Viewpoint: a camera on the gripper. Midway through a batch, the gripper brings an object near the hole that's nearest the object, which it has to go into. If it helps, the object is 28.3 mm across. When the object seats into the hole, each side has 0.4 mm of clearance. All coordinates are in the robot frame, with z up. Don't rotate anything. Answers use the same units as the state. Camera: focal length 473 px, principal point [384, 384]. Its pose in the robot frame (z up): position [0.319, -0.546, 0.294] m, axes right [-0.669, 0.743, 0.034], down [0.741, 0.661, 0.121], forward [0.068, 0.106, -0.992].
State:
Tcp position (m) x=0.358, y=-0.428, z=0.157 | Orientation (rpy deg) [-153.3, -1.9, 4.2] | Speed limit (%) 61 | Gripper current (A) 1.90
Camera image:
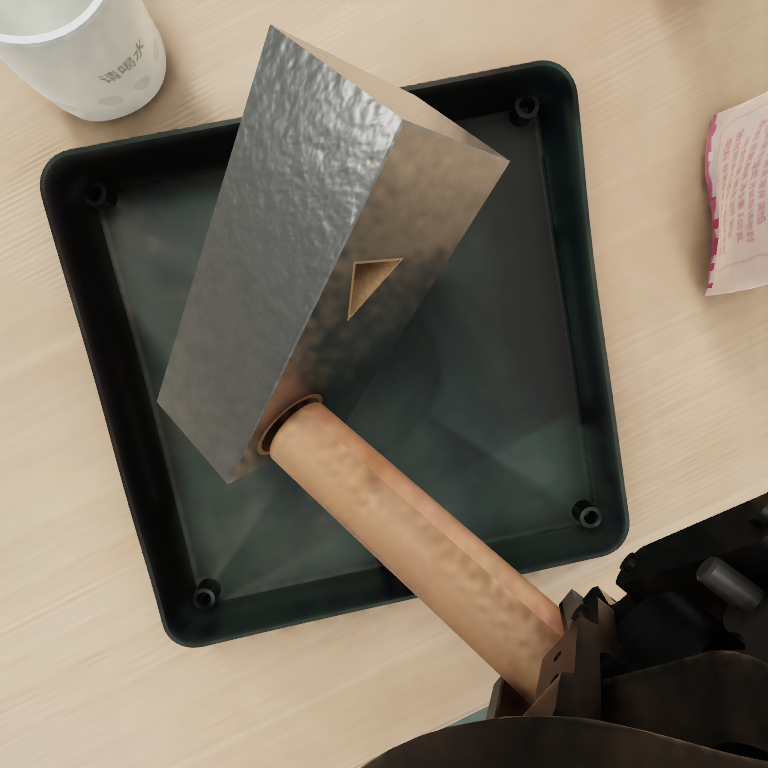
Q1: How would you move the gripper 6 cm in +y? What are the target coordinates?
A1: x=0.358, y=-0.368, z=0.157
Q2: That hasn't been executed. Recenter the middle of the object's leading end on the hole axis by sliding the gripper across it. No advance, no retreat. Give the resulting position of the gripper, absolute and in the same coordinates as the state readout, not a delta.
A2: x=0.359, y=-0.427, z=0.155
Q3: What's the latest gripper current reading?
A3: 1.90 A
